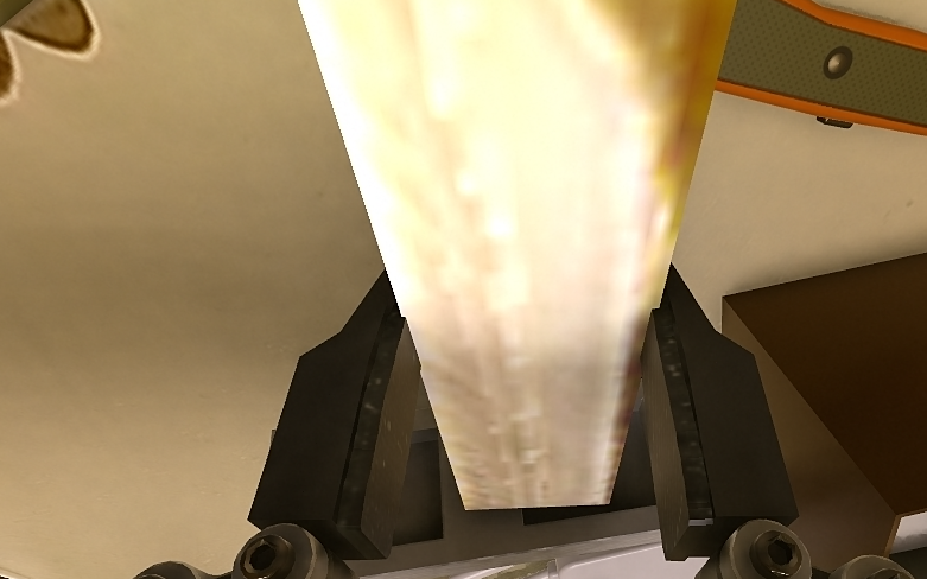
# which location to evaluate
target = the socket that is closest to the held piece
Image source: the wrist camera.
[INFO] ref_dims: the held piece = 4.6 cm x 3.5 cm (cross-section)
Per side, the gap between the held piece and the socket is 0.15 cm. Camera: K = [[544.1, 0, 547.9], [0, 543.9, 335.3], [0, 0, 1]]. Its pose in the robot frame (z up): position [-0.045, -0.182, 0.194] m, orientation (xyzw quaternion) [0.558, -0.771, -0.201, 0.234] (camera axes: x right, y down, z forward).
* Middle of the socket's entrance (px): [586, 458]
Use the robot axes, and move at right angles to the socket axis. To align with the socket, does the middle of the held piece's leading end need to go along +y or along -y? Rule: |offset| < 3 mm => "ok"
-y
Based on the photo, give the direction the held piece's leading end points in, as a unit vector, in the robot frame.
[-0.93, 0.22, -0.29]
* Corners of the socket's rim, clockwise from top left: [509, 417], [643, 398], [669, 502], [522, 525]
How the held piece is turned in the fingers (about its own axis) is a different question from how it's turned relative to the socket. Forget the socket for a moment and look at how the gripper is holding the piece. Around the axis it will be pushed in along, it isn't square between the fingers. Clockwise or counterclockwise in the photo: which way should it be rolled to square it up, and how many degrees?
clockwise, 2 degrees
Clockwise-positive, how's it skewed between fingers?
-2°
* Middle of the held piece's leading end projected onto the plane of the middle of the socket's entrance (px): [536, 459]
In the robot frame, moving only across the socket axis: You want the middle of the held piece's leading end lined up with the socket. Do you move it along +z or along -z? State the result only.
+z
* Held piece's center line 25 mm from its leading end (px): [534, 420]
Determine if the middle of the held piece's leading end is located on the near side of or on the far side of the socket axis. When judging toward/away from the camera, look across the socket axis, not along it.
Near side
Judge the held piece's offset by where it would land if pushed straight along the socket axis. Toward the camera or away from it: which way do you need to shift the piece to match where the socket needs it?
Away
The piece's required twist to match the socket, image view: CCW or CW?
CCW
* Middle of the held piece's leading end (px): [536, 456]
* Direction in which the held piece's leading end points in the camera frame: [0.00, 0.61, 0.79]
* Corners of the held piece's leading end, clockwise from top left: [470, 413], [598, 409], [609, 504], [465, 510]
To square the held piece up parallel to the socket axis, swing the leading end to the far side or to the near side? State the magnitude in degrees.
8° to the far side
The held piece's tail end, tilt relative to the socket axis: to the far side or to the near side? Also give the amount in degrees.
8° to the far side
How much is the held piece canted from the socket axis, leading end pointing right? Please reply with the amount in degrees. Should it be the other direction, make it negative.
0
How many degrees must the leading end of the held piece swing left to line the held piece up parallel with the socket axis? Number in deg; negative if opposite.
0
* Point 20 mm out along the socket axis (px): [589, 439]
